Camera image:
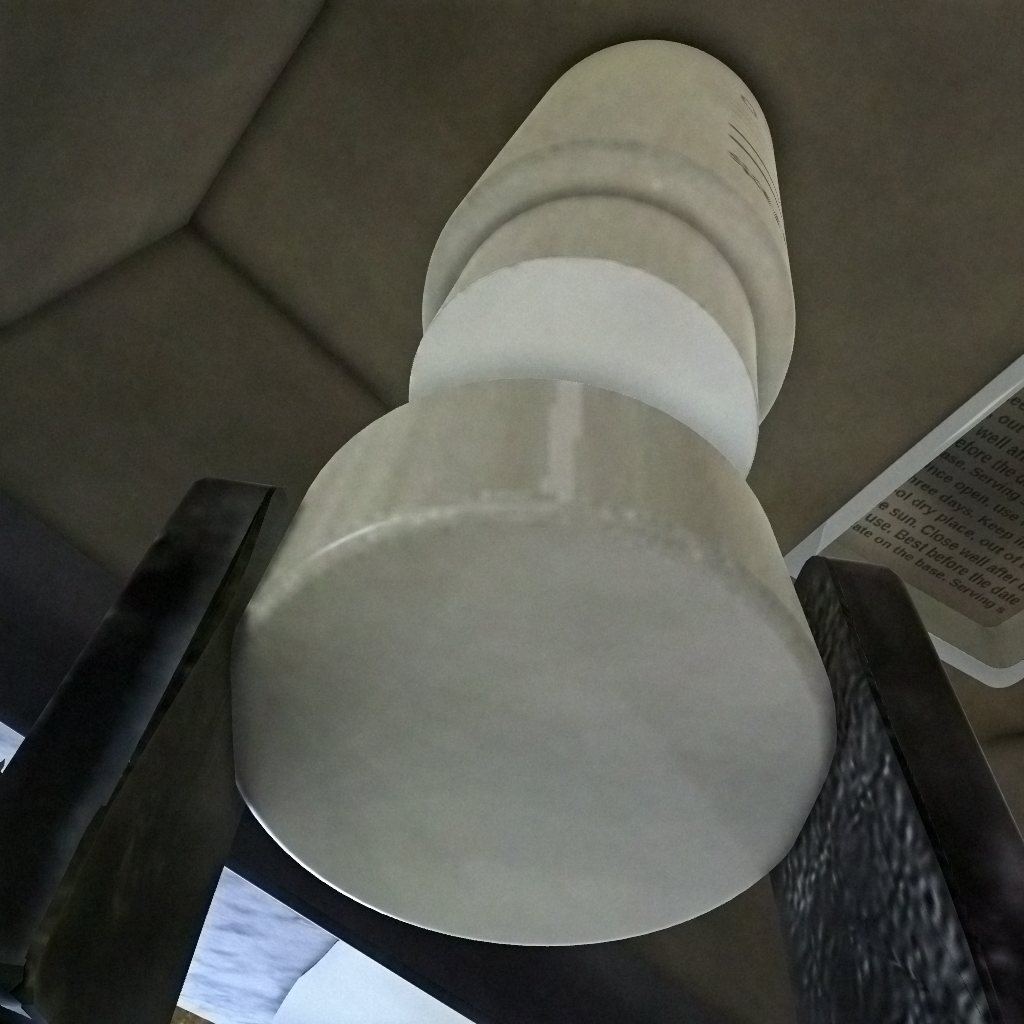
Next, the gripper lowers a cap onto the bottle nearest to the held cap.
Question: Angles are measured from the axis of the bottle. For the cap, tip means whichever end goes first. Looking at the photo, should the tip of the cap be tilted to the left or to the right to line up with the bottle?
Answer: To the right.

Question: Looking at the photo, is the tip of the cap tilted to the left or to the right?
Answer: To the left.

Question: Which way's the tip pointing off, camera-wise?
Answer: Away from the camera.

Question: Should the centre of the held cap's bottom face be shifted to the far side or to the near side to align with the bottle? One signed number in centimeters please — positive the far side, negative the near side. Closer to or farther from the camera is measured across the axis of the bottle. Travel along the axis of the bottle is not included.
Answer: -0.26

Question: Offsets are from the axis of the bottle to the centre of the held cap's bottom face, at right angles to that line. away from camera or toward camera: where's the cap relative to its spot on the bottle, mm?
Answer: away from camera, 2.6 mm

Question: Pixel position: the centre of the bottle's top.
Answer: (577, 431)

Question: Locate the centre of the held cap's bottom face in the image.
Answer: (531, 610)

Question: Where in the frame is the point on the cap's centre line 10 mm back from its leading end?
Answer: (527, 688)

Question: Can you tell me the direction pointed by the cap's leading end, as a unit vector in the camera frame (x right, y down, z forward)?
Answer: [0.05, -0.53, 0.85]

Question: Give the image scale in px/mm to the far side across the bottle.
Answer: 7.2

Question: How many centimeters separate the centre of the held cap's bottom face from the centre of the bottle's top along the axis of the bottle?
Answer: 2.67 cm

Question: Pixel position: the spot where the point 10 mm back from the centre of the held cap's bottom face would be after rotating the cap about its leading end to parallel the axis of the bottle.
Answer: (508, 696)

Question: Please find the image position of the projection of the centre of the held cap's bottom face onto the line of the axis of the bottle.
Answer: (535, 591)

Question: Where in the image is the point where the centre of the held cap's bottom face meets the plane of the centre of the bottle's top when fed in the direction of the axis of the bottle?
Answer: (574, 449)
